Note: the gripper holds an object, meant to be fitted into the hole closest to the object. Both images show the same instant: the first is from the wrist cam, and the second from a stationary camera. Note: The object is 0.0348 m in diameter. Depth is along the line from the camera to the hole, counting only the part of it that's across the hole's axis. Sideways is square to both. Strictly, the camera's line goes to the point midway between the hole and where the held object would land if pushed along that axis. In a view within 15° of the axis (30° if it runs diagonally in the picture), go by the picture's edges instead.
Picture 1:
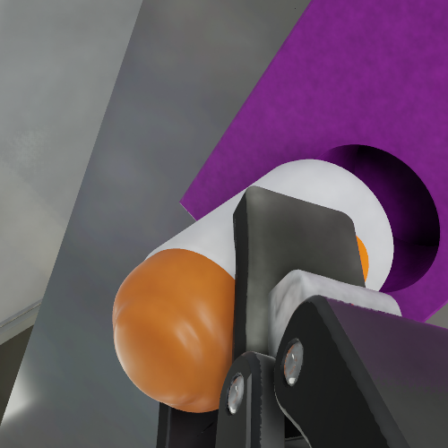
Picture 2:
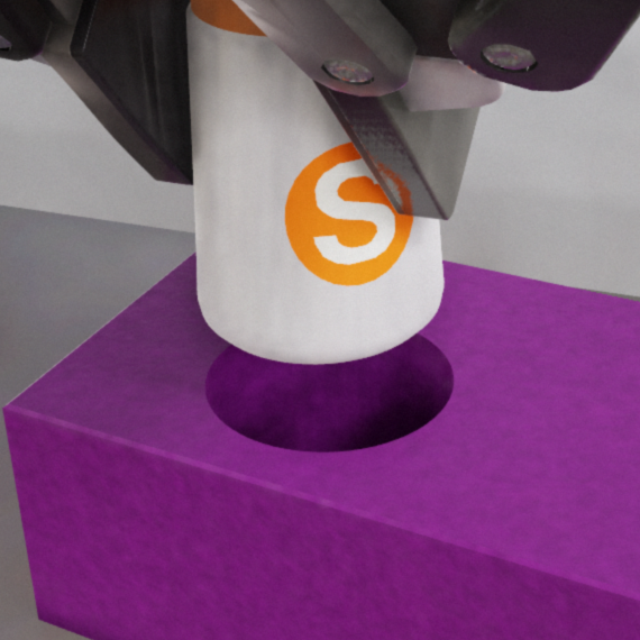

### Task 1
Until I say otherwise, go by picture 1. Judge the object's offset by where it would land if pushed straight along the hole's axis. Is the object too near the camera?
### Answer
No
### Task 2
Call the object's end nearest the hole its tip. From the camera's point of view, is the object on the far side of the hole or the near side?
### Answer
The far side
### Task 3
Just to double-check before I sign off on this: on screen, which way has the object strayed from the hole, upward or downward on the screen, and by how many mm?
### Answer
Upward, 3.2 mm
